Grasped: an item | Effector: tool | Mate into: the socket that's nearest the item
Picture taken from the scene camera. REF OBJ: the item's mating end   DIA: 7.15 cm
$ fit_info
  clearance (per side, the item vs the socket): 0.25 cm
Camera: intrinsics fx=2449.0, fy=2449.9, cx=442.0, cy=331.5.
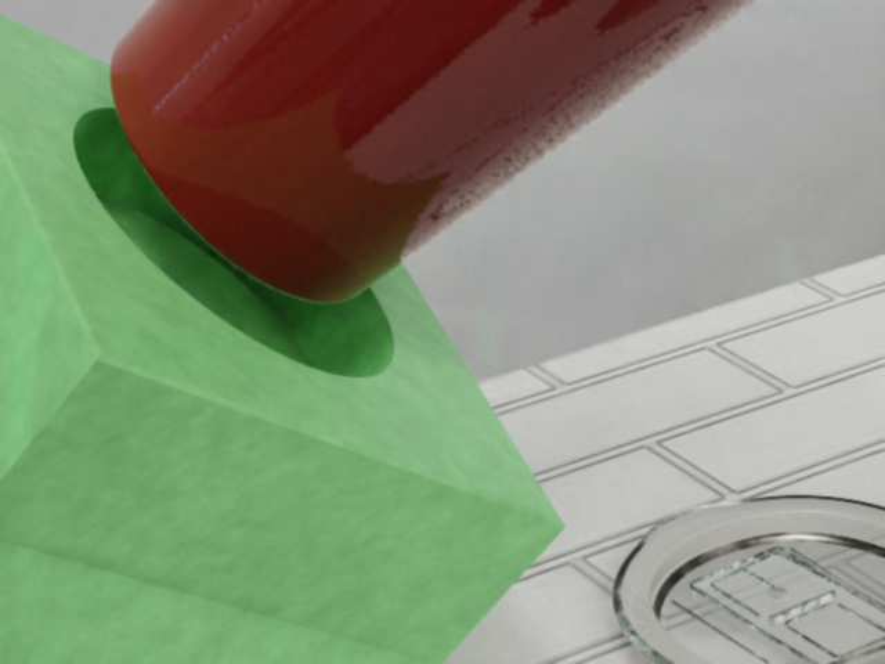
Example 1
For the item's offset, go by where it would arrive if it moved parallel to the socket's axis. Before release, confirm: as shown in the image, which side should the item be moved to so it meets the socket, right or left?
Right

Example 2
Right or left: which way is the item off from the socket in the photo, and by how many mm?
Left, 8.5 mm

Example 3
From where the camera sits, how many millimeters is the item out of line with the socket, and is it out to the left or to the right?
8.5 mm, to the left

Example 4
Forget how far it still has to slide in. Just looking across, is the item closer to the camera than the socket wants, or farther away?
farther away

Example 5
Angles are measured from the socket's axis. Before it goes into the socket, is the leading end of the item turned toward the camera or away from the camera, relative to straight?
away

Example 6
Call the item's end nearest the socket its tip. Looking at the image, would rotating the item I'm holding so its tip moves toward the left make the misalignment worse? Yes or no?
Yes

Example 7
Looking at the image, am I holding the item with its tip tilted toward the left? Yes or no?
Yes

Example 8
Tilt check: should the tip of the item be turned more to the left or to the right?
right
